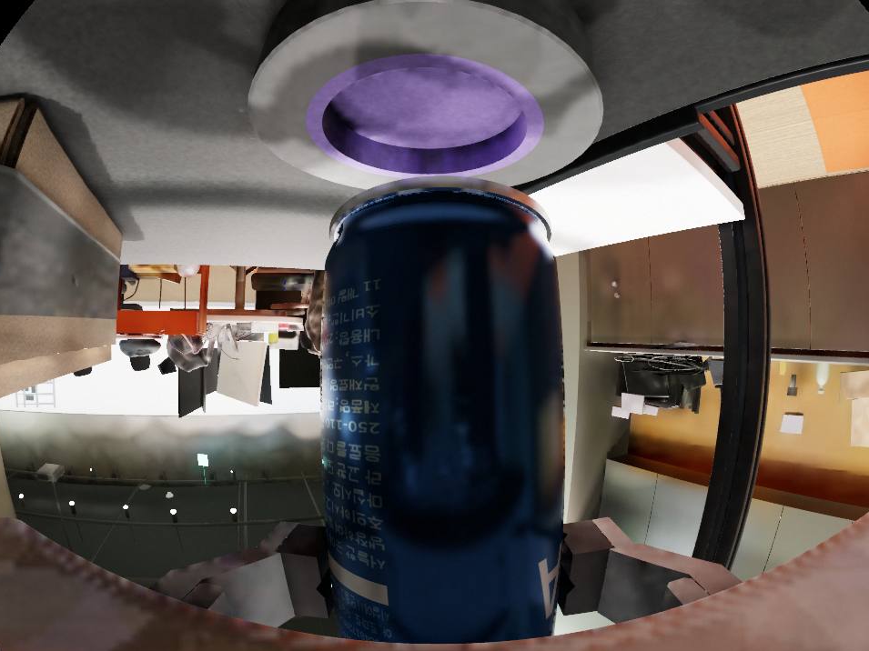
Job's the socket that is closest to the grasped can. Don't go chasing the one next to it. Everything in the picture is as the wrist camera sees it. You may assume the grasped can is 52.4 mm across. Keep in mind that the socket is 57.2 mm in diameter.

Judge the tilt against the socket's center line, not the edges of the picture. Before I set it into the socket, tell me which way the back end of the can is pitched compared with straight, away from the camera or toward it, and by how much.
Toward the camera by 8°

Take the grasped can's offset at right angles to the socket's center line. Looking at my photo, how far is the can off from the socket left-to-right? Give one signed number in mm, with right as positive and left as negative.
+4.9 mm

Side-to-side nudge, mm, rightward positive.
-4.9 mm

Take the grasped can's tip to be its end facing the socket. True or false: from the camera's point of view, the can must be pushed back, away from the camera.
True

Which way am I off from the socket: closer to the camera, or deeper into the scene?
Closer to the camera.

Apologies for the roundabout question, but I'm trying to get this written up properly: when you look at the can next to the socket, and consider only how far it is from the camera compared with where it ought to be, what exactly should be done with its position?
Move it farther from the camera
